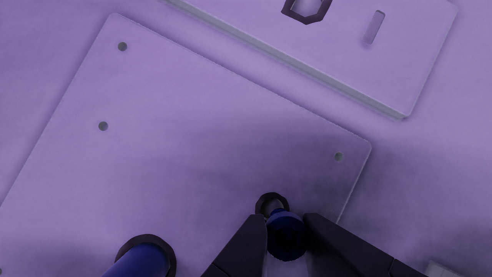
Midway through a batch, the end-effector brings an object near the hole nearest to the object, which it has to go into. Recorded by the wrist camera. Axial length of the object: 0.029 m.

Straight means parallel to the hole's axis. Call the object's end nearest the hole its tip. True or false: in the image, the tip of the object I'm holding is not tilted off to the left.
True

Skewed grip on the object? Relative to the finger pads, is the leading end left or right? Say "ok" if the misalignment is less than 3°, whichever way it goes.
Right

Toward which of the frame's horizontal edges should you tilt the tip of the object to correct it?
Toward the bottom edge

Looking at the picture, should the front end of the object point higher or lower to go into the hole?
lower

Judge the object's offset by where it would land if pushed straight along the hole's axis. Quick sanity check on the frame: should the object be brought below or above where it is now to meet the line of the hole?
Above

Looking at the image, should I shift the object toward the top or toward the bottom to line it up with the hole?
Shift it toward the top of the image.

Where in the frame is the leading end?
x=280, y=219

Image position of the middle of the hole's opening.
x=272, y=210

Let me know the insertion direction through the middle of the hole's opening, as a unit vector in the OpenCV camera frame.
[-0.06, 0.07, 1.00]

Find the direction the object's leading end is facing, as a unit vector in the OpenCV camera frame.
[0.05, 0.03, 1.00]

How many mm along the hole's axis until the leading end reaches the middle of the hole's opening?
Unclear when looking along the axis: roughly 0 to 12 mm. A side view would settle it.

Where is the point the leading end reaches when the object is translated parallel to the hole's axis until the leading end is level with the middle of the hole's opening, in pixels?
x=279, y=218
